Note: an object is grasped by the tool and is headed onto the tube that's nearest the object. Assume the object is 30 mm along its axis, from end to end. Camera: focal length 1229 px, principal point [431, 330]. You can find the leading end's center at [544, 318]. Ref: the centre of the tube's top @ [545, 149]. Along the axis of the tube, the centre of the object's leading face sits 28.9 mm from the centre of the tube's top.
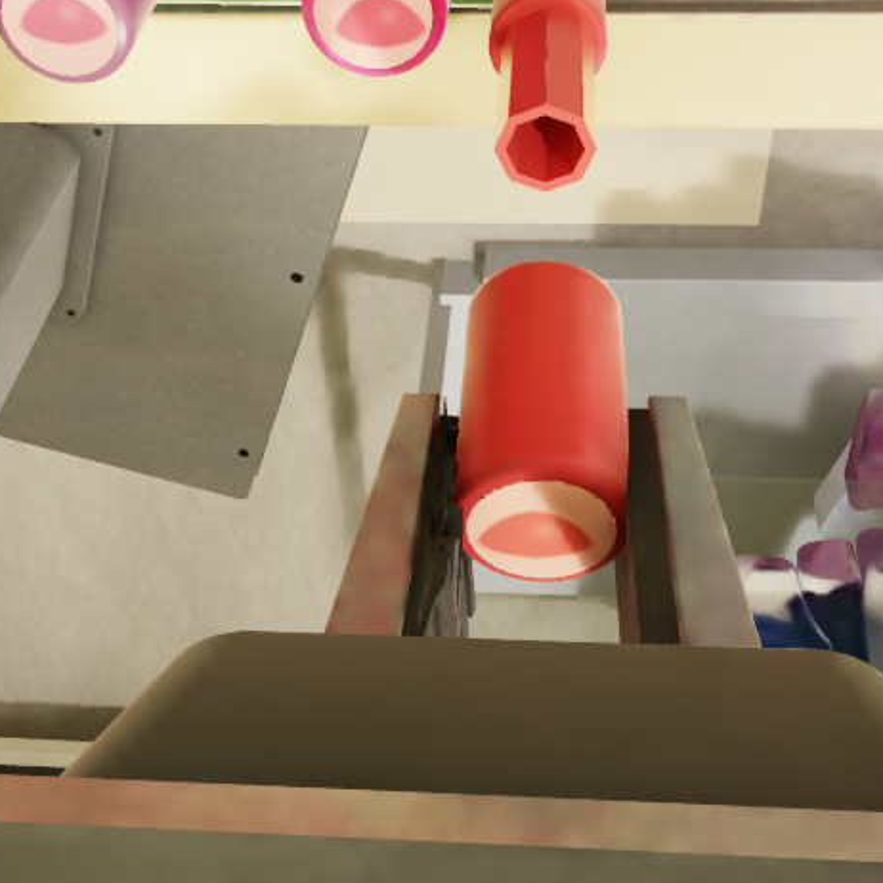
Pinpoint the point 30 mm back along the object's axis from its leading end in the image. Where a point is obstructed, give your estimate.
[541, 529]
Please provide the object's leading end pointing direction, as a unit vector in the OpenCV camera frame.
[0.08, -0.66, 0.75]
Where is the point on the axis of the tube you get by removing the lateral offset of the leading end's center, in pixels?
[541, 293]
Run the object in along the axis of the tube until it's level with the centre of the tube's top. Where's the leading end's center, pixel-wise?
[547, 173]
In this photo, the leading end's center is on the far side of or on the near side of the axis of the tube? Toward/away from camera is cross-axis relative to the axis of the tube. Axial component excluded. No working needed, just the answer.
Far side
